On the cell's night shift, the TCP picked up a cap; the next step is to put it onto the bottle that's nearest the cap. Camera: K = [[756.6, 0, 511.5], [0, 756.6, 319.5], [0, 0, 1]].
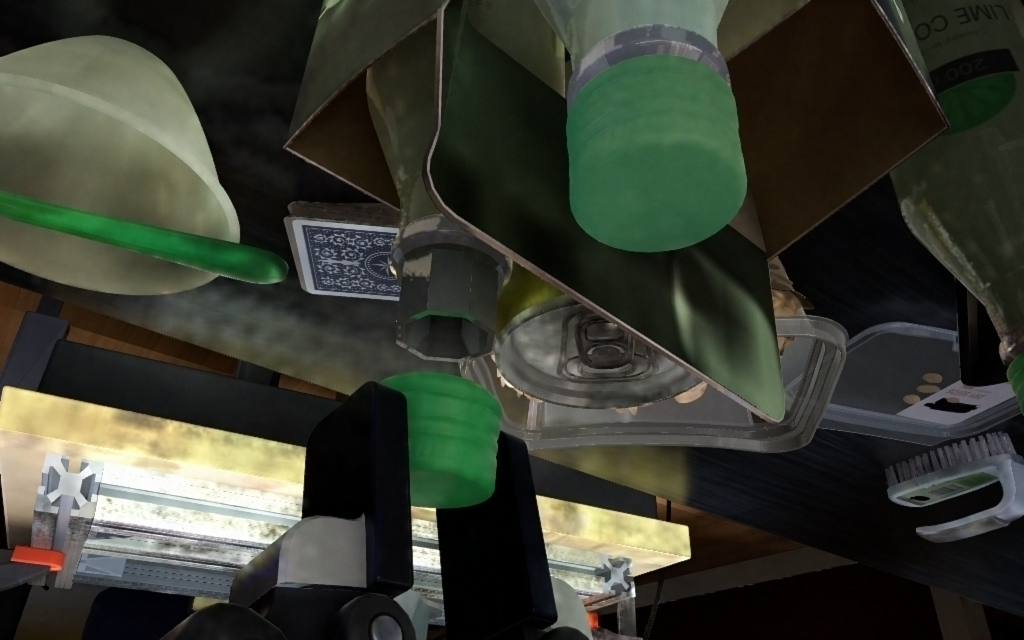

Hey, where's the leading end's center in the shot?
(435, 397)

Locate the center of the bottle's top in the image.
(444, 337)

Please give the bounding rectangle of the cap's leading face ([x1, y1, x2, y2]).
[369, 368, 501, 423]

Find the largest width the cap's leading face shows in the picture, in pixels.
133 px

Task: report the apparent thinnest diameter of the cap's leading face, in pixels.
53 px

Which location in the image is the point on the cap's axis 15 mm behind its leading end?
(426, 473)

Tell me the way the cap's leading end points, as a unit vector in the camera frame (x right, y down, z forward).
[0.07, -0.87, 0.50]

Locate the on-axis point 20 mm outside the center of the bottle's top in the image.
(436, 431)

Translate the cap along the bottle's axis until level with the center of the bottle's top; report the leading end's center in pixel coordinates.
(440, 343)

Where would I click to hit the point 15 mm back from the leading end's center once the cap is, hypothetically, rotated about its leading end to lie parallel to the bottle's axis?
(428, 472)

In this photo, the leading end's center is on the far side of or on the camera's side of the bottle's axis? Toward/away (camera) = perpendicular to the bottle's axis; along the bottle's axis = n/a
Far side

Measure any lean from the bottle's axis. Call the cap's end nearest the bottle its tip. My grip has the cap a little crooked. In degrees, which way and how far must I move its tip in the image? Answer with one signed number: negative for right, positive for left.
2°

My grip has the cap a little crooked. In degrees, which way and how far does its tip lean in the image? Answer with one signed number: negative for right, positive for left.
-2°

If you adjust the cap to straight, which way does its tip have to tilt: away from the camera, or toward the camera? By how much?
Away from the camera, 2 degrees

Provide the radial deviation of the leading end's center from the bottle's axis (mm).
2 mm
